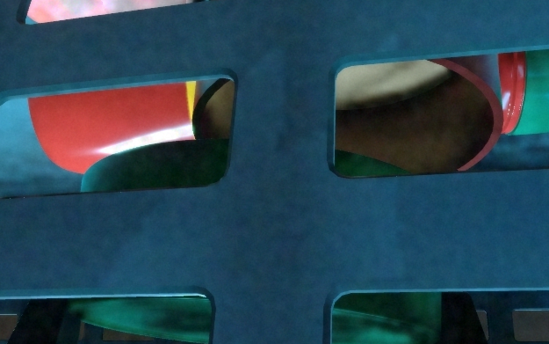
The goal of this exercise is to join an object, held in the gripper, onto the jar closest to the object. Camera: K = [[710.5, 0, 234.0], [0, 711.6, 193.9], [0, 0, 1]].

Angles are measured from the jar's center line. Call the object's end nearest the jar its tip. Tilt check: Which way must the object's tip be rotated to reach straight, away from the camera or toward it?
The tip must be rotated 7° away from the camera.
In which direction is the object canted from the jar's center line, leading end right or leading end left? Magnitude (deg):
right, 1°
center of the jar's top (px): [342, 135]
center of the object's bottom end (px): [259, 204]
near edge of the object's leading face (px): [248, 138]
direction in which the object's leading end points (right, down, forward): [0.08, -0.95, 0.30]
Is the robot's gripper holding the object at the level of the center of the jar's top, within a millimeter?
no
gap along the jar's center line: 13.9 mm
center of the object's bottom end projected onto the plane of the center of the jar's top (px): [262, 141]
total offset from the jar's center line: 15.9 mm
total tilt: 7°
